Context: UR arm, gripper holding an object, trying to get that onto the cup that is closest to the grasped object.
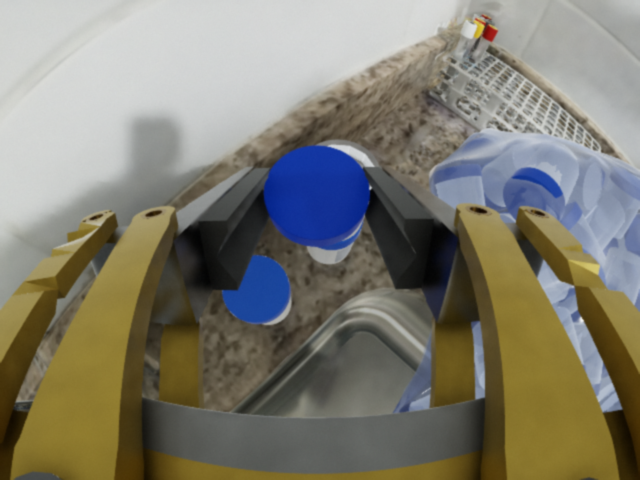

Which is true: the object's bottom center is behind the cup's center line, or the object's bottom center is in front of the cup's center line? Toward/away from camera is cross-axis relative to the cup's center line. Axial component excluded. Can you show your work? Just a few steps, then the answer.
Bottom at [316, 198], cup at [340, 172]
Gap along the axis ≈ 12.8 mm
Pushed straight on, it lands at [316, 211]
Its miss has a component of 41.1 px toward the viewer
Scale that way ≈ 1.65 px/mm
Offset = 41.1 / 1.65 = 24.9 mm
=> In front
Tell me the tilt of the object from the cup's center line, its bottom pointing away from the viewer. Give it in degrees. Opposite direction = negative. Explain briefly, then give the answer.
If it were straight, the object would be seen about 30° from end-on
It's seen about 25° from end-on
Its top leans 30 - 25 = 5° toward the viewer, so its bottom points away from the viewer
=> 5
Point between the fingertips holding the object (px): [317, 187]
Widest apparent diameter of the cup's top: 73 px
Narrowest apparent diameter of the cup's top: 58 px
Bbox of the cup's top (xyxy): [303, 144, 375, 203]
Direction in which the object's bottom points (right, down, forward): [-0.01, 0.29, 0.96]
